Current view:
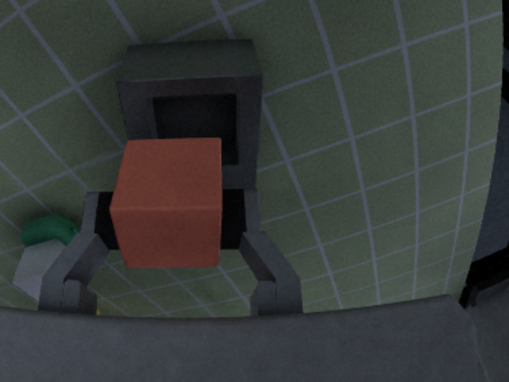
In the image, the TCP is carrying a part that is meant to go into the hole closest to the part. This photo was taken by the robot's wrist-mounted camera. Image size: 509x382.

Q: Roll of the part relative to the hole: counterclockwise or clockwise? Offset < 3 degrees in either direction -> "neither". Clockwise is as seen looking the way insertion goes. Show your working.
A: Across its leading end, its midline runs from (132, 172) to (219, 171)
Matched to the hole, that would run from (132, 173) to (219, 170)
So it's rolled about 2° clockwise
Answer: neither

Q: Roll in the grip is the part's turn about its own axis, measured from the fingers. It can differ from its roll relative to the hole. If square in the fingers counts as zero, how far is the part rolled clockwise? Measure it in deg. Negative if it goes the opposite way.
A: 1

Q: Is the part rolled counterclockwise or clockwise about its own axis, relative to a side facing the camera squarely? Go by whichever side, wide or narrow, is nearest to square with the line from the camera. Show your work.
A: Across its leading end, its midline runs from (132, 172) to (219, 171)
Square to the camera, that would run from (132, 169) to (219, 175)
So it's rolled about 6° counterclockwise
Answer: Counterclockwise

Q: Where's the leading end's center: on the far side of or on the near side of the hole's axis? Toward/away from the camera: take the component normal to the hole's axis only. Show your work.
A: Leading end at (175, 172), hole at (195, 133)
Gap along the axis ≈ 17.1 mm
Pushed straight in, it lands at (177, 144)
Its miss has a component of 11.7 px to the far side
Scale that way ≈ 1.85 px/mm
Offset = 11.7 / 1.85 = 6.3 mm
Answer: Far side

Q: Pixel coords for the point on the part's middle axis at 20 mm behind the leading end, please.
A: (173, 211)

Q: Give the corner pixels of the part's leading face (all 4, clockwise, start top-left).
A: (126, 138), (221, 137), (218, 201), (138, 201)

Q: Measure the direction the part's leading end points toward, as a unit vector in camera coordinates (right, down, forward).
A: [0.04, -0.69, 0.72]

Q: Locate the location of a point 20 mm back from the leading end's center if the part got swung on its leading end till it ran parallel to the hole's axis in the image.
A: (173, 210)

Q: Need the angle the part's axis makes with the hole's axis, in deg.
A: 1
